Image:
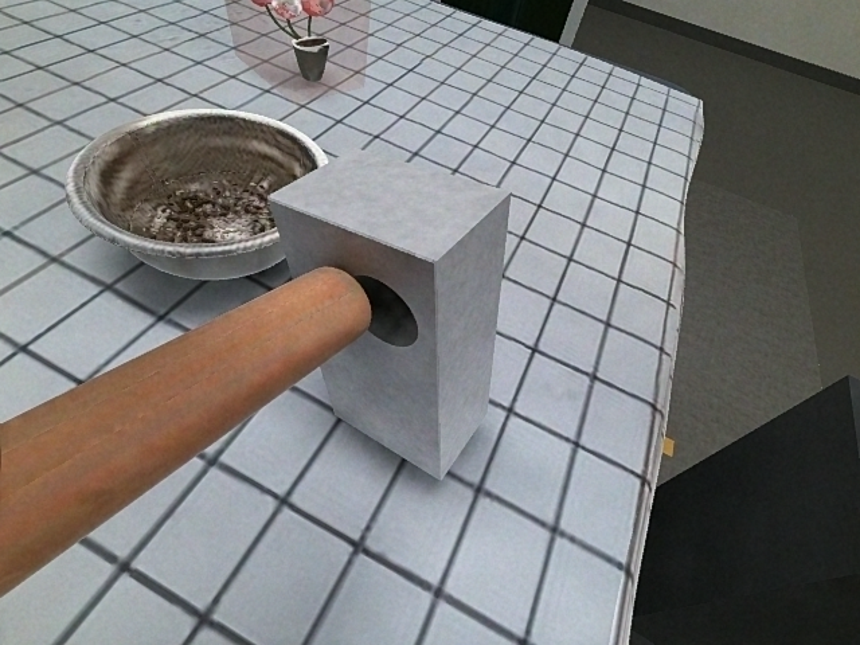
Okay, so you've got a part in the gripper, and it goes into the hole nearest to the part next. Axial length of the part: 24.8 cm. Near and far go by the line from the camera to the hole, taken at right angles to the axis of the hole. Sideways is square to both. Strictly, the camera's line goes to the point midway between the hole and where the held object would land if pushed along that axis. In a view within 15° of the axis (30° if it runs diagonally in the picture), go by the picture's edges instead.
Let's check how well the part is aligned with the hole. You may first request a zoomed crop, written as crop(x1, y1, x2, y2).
crop(40, 130, 460, 550)
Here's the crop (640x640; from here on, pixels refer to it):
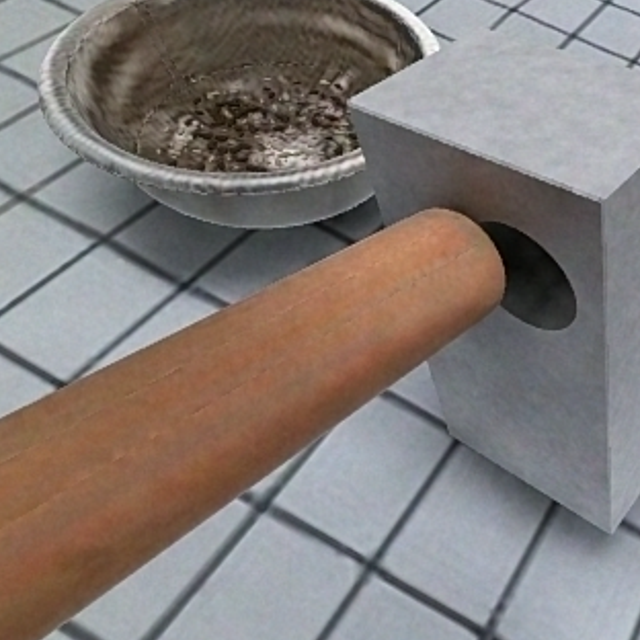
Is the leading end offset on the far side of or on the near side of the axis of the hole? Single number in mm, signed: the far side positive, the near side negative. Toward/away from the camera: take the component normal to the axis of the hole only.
7.1
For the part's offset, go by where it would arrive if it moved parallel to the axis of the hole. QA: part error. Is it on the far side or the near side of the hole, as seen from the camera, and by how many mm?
Far side, 7.1 mm
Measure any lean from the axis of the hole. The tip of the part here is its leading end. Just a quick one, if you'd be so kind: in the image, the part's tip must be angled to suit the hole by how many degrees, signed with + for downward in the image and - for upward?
-6°
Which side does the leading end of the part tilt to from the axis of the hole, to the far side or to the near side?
Far side
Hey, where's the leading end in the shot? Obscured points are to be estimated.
[462, 258]
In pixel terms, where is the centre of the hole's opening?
[518, 277]
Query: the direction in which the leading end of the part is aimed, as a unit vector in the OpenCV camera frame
[0.52, -0.44, 0.74]
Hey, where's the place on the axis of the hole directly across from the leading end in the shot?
[509, 286]
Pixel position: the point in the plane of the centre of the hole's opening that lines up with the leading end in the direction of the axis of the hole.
[471, 250]
